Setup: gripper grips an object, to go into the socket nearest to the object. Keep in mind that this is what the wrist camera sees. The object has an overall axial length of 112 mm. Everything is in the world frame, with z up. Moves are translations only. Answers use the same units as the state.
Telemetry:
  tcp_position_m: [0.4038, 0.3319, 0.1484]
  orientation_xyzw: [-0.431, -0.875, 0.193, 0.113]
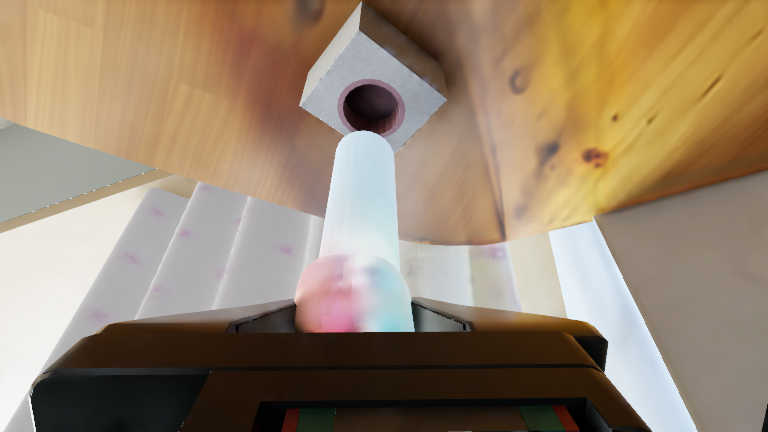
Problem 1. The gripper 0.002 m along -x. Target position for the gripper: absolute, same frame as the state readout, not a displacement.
[0.4018, 0.3319, 0.1484]
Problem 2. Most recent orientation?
[-0.431, -0.875, 0.193, 0.113]
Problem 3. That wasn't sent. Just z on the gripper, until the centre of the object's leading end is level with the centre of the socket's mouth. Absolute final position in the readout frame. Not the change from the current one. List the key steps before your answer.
Now at [0.4038, 0.3319, 0.1484]
Move by [0.0000, 0.0000, -0.0286]
x: 0.4038 + 0.0000 = 0.4038
y: 0.3319 + 0.0000 = 0.3319
z: 0.1484 - 0.0286 = 0.1198
Answer: [0.4038, 0.3319, 0.1198]
